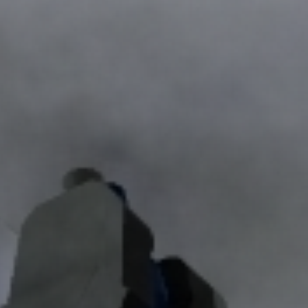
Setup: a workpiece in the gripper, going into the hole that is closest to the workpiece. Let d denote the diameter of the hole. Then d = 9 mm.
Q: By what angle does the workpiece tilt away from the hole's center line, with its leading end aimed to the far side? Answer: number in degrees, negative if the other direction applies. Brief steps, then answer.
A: Leading end at [105, 198]
10 mm back along its center line: [114, 234]
If it were straight, that would be at [102, 240]
The difference has a component of 4.5 px to the near side
At about 3.32 px/mm, that's 4.5 / 3.32 = 1.4 mm
Its tail end leans asin(1.4 / 10) = 8° that way, so its leading end points to the far side
=> 8
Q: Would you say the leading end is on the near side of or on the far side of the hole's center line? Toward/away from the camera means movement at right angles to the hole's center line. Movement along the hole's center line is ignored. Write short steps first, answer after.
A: Leading end at [105, 198], hole at [83, 183]
Gap along the axis ≈ 6.6 mm
Pushed straight in, it lands at [107, 173]
Its miss has a component of 10.8 px to the near side
Scale that way ≈ 3.2 px/mm
Offset = 10.8 / 3.2 = 3.4 mm
=> near side
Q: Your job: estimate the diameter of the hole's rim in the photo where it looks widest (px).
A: 42
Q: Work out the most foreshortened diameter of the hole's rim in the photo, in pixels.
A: 28
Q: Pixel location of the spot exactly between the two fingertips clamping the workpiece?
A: [130, 244]
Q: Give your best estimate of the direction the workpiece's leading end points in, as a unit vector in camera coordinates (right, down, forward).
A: [-0.27, -0.42, 0.86]
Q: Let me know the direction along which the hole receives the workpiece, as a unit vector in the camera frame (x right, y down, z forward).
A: [-0.06, -0.54, 0.84]
